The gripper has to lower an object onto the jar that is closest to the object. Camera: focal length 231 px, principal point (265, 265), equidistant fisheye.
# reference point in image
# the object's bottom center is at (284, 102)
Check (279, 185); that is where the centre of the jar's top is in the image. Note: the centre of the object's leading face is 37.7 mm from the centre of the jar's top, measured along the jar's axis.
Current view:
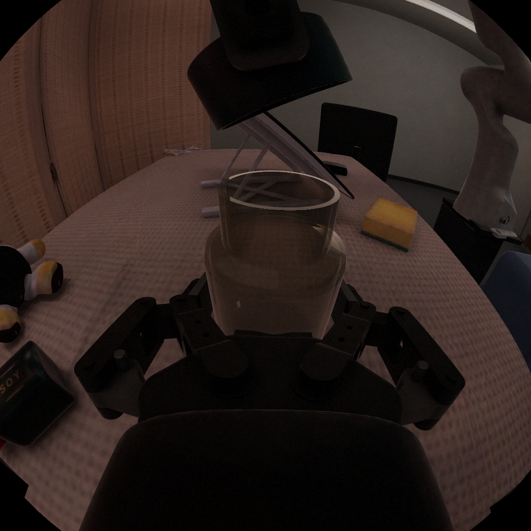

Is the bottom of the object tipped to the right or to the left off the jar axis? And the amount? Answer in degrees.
right, 26 degrees

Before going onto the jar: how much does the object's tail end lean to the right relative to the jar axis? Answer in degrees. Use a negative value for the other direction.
-26
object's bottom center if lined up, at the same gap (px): (283, 102)
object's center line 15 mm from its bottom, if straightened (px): (285, 68)
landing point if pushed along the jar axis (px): (280, 184)
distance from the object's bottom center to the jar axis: 1 mm
